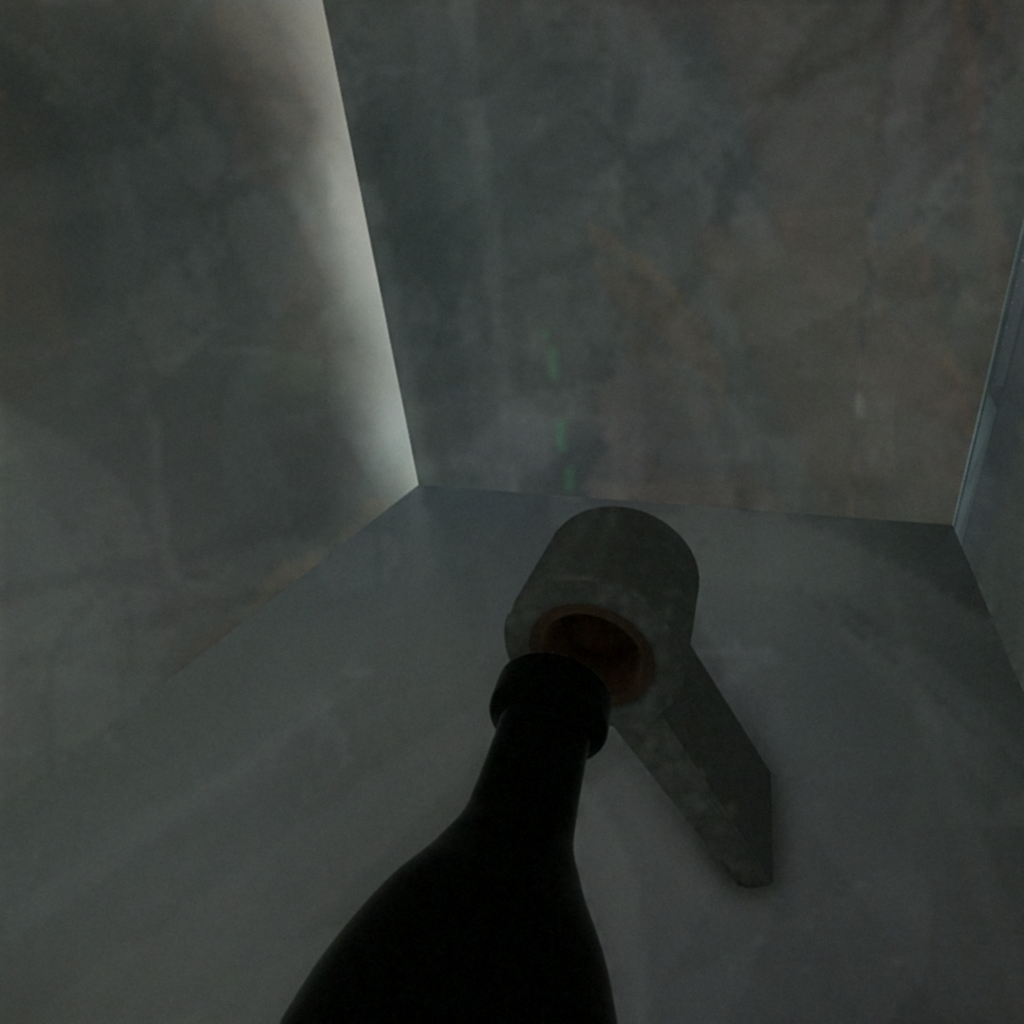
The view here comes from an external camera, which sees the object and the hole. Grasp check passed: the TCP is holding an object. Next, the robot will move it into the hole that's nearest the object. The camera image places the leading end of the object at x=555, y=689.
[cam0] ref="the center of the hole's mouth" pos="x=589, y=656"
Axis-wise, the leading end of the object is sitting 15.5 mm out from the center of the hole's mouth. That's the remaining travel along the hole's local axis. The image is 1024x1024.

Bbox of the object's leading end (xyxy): [500, 647, 613, 728]
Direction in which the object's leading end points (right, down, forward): [0.27, -0.54, 0.80]
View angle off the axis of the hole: 42 degrees
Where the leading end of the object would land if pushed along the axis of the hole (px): x=581, y=626
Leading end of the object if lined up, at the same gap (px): x=565, y=723
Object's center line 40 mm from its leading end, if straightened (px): x=434, y=989
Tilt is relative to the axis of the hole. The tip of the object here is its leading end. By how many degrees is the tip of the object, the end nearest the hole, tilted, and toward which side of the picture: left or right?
5° to the left
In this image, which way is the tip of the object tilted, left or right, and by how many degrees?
Left, 5 degrees
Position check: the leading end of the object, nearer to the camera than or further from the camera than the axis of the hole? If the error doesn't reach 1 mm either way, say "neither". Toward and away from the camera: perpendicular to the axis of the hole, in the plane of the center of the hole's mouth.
Nearer
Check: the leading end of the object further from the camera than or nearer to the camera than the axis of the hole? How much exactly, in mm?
Nearer, 6 mm
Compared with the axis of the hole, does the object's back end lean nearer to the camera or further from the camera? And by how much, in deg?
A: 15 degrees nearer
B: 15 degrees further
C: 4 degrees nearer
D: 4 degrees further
D
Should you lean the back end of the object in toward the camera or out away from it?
toward
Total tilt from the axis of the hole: 7 degrees
